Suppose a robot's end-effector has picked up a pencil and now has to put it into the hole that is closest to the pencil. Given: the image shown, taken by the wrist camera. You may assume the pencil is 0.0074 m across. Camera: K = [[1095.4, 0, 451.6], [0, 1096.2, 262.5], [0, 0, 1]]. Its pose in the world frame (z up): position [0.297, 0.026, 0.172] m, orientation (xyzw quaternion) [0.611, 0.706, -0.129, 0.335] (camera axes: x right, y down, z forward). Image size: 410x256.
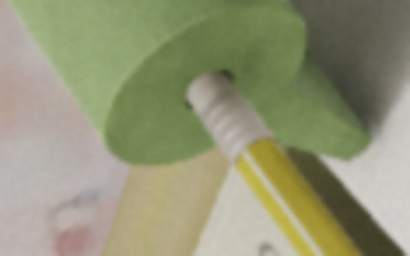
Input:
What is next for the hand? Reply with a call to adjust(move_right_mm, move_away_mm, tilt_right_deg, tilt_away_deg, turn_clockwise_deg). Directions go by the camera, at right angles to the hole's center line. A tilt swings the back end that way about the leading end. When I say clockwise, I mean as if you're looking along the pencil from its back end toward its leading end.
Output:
adjust(0.2, 2.6, -1, 6, 0)
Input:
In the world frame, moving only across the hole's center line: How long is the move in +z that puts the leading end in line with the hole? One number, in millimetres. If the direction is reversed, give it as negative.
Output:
-1.9
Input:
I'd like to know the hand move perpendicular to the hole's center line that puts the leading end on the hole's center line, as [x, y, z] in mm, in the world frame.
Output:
[1.3, -1.1, -1.9]
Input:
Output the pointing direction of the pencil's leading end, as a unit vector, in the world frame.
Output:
[-0.56, -0.82, -0.07]
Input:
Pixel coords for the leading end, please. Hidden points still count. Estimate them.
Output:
(204, 85)
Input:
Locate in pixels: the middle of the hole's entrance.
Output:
(209, 90)
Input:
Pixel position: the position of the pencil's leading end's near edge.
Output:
(196, 73)
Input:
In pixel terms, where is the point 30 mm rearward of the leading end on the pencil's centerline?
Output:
(311, 229)
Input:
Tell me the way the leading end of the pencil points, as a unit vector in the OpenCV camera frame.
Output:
[-0.58, -0.73, 0.36]
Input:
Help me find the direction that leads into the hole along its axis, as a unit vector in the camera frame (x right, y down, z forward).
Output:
[-0.58, -0.77, 0.26]
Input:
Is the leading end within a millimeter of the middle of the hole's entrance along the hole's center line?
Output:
yes
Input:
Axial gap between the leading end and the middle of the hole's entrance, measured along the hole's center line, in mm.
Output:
0.3 mm
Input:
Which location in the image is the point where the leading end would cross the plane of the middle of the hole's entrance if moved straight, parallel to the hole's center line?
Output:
(203, 83)
